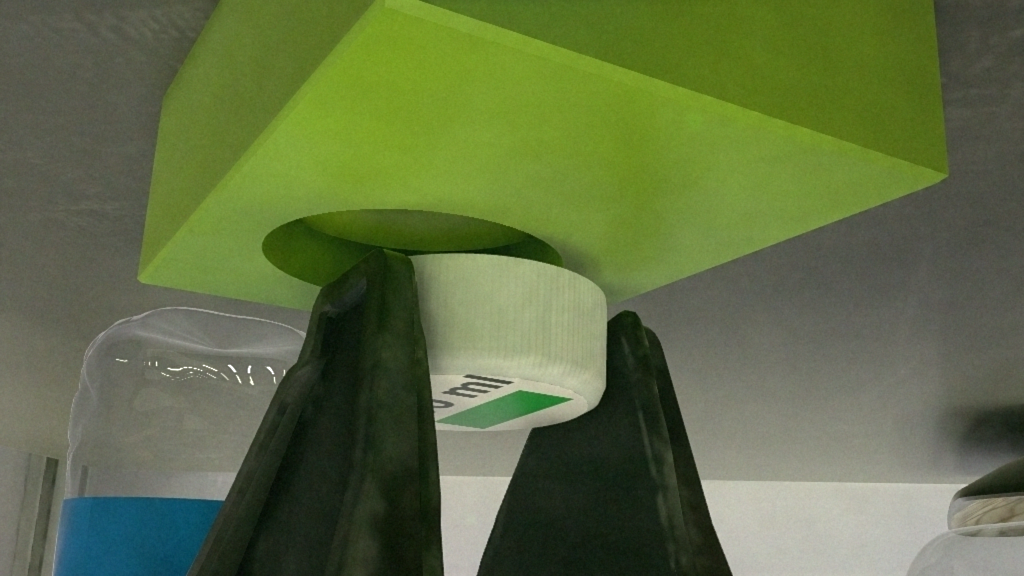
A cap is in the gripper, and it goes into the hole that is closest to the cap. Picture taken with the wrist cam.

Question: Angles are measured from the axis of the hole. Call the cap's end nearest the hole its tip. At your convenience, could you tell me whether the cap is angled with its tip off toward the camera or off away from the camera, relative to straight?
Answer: Away
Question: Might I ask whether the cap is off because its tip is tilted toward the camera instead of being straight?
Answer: No
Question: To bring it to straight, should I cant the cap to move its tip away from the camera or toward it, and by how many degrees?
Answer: Tip toward the camera, 3°
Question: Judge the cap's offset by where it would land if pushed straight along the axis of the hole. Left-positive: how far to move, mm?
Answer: 6.6 mm
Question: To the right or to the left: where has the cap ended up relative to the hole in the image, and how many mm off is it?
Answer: To the right, 6.6 mm
